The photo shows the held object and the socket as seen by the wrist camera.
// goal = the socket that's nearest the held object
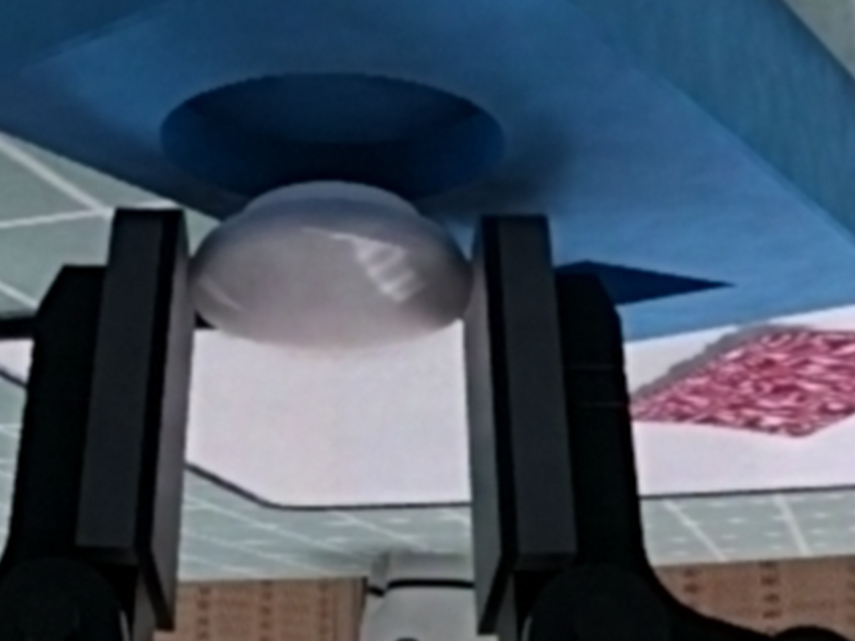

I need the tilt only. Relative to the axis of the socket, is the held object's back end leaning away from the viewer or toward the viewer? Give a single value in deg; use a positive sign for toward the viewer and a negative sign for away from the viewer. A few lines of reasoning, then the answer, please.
If it were straight, the held object would be seen about 71° from end-on
It's seen about 62° from end-on
Its back end leans 71 - 62 = 9° toward the viewer, so its leading end points away from the viewer
So: 9

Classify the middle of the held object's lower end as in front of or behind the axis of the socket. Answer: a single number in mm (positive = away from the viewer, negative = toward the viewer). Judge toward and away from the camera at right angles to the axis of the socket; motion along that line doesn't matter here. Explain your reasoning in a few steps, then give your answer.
Leading end at (330, 227), socket at (332, 146)
Gap along the axis ≈ 2.4 mm
Pushed straight in, it lands at (330, 206)
Its miss has a component of 59.9 px away from the viewer
Scale that way ≈ 3.61 px/mm
Offset = 59.9 / 3.61 = 16.6 mm
So: 16.6

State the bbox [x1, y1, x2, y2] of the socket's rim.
[158, 72, 506, 205]

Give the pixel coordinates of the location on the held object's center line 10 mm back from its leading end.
(329, 314)

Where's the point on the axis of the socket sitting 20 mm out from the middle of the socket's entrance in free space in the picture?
(327, 351)

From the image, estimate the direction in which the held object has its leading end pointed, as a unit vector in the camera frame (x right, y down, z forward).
[-0.01, -0.91, 0.42]

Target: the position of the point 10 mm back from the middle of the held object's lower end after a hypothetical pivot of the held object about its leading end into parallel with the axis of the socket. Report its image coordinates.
(328, 319)
